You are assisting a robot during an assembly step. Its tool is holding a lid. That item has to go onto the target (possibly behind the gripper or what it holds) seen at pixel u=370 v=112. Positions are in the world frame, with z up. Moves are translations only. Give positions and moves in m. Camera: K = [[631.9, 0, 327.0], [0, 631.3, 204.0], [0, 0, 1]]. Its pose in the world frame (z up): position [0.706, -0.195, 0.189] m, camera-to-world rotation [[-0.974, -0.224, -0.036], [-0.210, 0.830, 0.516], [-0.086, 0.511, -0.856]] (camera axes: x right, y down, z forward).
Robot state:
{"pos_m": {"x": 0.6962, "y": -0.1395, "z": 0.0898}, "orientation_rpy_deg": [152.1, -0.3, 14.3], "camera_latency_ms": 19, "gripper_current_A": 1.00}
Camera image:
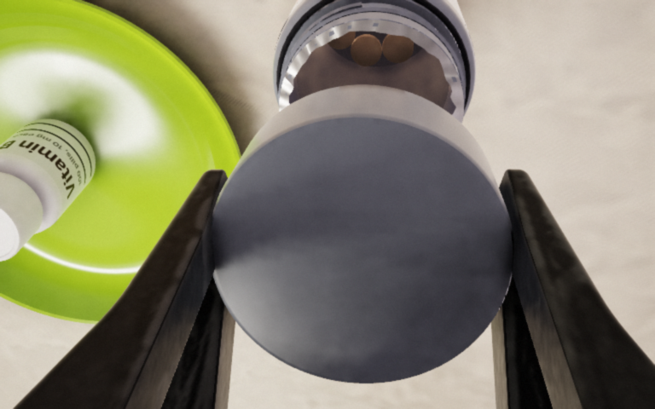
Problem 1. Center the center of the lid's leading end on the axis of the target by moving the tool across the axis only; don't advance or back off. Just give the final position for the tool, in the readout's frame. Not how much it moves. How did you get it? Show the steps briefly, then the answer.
Now at {"x": 0.6962, "y": -0.1395, "z": 0.0898}
Move by {"x": 0.0013, "y": -0.0077, "z": 0.0000}
x: 0.6962 + 0.0013 = 0.6975
y: -0.1395 - 0.0077 = -0.1472
z: 0.0898 + 0.0000 = 0.0898
Answer: {"x": 0.6975, "y": -0.1472, "z": 0.0898}
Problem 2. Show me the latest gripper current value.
1.00 A
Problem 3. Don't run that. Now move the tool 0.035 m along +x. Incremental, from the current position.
{"x": 0.0350, "y": 0.0000, "z": 0.0000}
